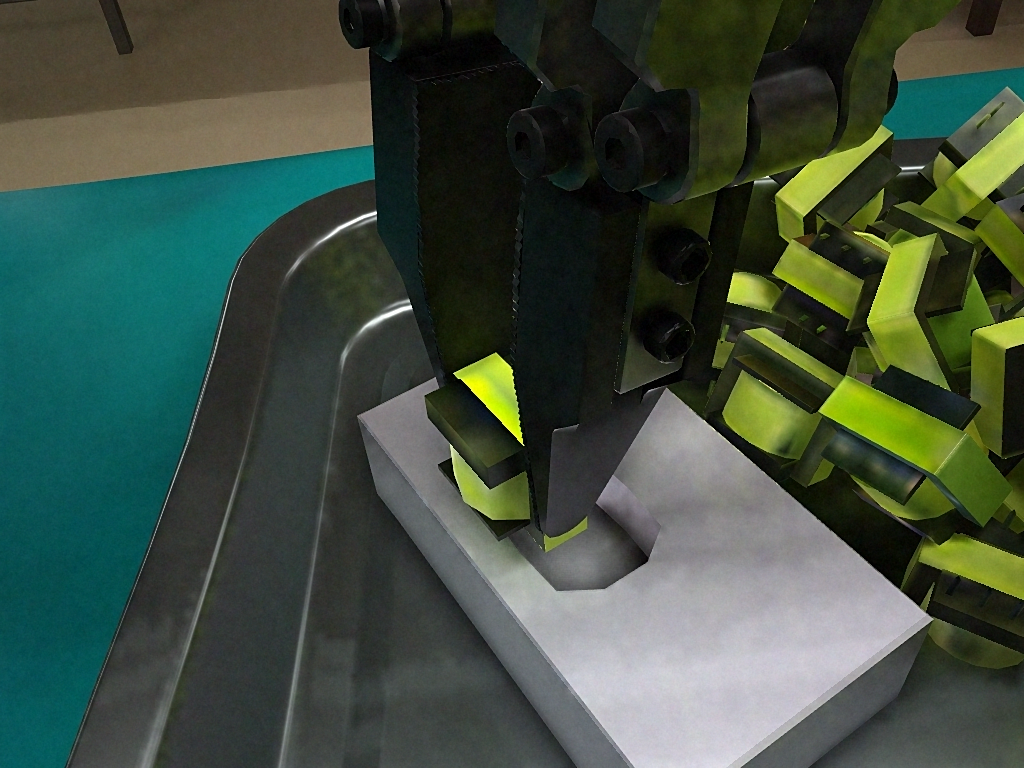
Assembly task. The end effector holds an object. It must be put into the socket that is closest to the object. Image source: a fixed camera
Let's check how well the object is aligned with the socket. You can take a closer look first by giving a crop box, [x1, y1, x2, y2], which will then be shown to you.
[330, 368, 730, 768]
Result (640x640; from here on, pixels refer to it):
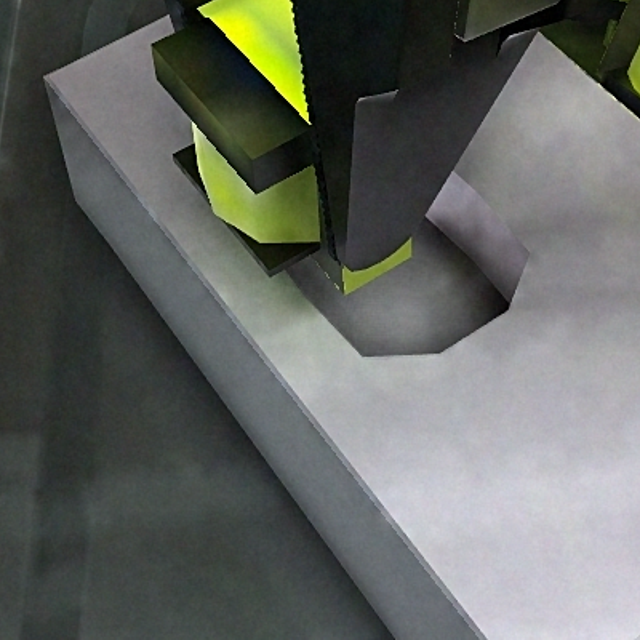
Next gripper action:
Move the object 8 mm right and 3 mm toward the camera. Then slide it straight in.
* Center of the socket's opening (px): (391, 241)
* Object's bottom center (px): (304, 192)
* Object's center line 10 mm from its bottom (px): (299, 122)
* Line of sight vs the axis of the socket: 37°
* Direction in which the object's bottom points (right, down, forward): [0.05, 0.72, 0.69]
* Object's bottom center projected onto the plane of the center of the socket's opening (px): (306, 217)
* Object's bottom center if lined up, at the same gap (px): (390, 216)
